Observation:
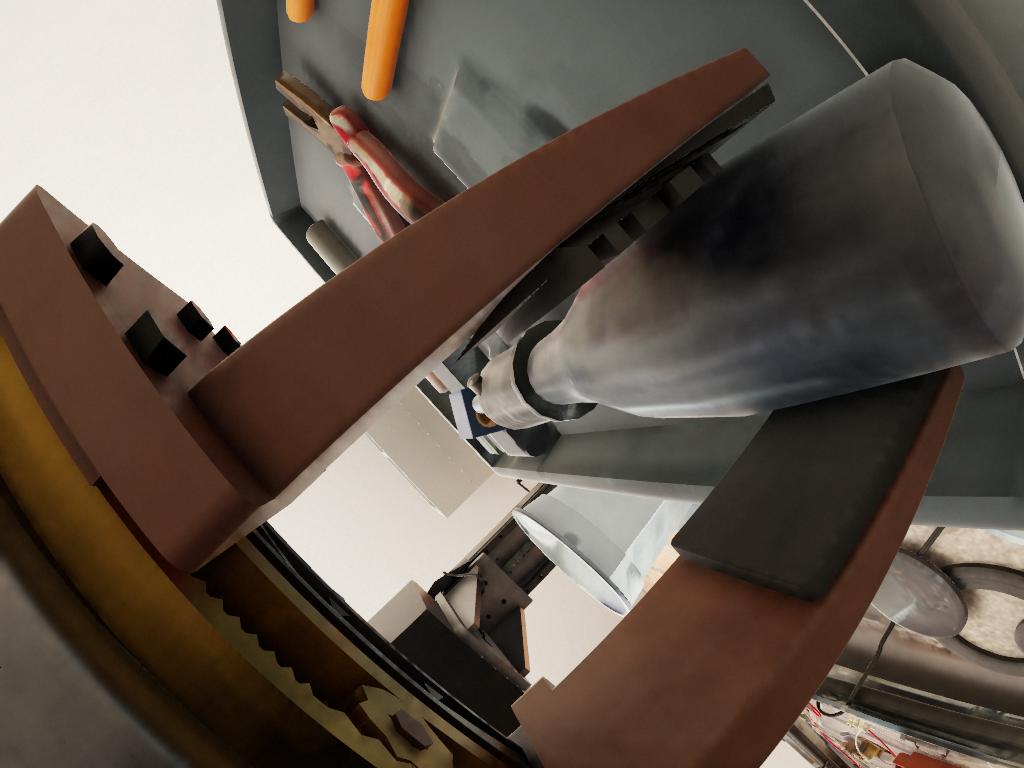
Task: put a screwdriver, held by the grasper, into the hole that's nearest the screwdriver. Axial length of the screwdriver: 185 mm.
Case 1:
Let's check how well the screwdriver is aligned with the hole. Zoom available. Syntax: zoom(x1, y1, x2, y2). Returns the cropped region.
zoom(420, 340, 520, 440)
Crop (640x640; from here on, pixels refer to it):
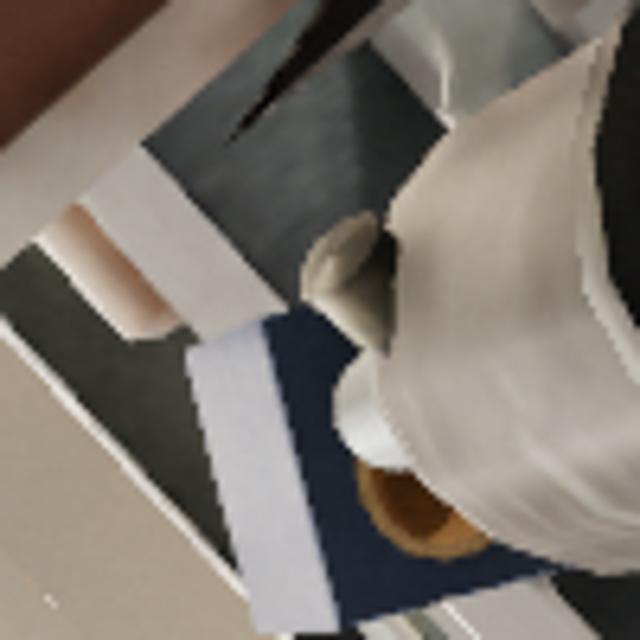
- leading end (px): [392, 409]
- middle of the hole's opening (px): [440, 468]
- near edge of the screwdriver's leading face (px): [334, 423]
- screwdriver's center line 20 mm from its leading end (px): [484, 375]
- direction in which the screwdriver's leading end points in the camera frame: [-0.31, 0.13, 0.94]
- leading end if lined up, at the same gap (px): [458, 464]
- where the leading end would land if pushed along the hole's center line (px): [375, 414]
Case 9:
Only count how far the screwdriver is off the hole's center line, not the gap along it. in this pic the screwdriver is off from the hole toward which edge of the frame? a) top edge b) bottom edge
a
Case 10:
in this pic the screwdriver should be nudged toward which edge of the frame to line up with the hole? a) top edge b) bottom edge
b
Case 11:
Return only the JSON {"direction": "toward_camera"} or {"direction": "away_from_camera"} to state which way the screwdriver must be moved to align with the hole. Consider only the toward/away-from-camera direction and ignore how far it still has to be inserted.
{"direction": "away_from_camera"}
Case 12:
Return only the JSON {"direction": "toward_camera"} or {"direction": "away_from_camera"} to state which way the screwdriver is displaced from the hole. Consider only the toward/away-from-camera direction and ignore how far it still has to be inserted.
{"direction": "toward_camera"}
